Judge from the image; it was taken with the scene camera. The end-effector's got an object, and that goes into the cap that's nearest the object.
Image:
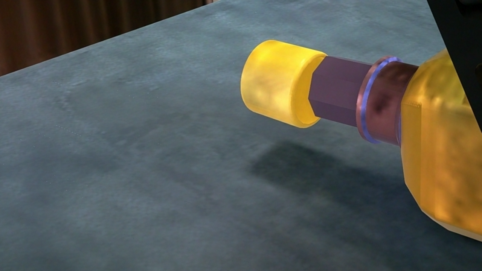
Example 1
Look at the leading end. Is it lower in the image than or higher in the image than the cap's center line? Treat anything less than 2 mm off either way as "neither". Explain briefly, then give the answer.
Leading end at (327, 86), cap at (314, 90)
Gap along the axis ≈ 4.5 mm
Pushed straight in, it lands at (317, 83)
Its miss has a component of 7.9 px toward the top of the picture
Scale that way ≈ 2.68 px/mm
Offset = 7.9 / 2.68 = 2.9 mm
Answer: higher
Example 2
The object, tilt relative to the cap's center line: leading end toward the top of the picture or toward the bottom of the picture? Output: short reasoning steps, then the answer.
Leading end at (327, 86)
50 mm back along its center line: (448, 117)
If it were straight, that would be at (449, 121)
The difference has a component of 4.2 px toward the top of the picture
At about 2.97 px/mm, that's 4.2 / 2.97 = 1.4 mm
Its back end leans asin(1.4 / 50) = 2° that way, so its leading end points toward the bottom of the picture
Answer: down
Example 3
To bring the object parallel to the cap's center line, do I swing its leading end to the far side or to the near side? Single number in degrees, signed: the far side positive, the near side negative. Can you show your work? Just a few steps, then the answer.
Leading end at (327, 86)
50 mm back along its center line: (448, 117)
If it were straight, that would be at (449, 121)
The difference has a component of 2.0 px to the near side
At about 1.18 px/mm, that's 2.0 / 1.18 = 1.7 mm
Its back end leans asin(1.7 / 50) = 2° that way, so its leading end points to the far side
Answer: -2
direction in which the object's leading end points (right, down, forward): [-0.76, -0.24, 0.61]
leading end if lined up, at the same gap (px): (324, 93)
